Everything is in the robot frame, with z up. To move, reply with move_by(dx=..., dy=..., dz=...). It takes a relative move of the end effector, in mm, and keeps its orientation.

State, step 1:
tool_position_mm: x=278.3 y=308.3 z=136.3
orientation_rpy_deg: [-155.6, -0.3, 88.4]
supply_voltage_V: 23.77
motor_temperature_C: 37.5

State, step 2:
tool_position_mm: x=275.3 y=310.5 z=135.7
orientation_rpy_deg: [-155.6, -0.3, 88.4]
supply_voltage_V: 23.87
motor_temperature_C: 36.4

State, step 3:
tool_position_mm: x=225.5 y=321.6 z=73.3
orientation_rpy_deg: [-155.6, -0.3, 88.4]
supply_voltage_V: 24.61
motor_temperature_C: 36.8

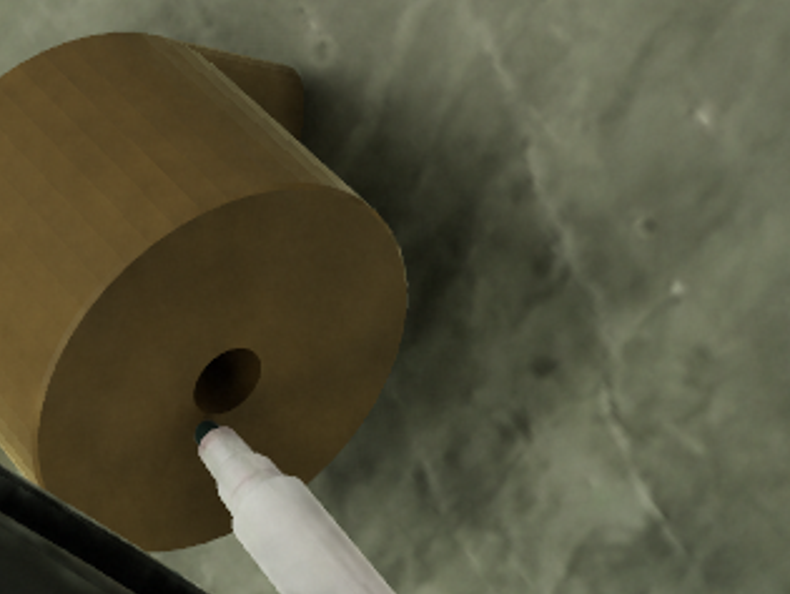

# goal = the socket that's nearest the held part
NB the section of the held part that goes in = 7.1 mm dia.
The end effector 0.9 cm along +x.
move_by(dx=9.0, dy=0.0, dz=0.0)
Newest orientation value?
[-155.6, -0.3, 88.4]
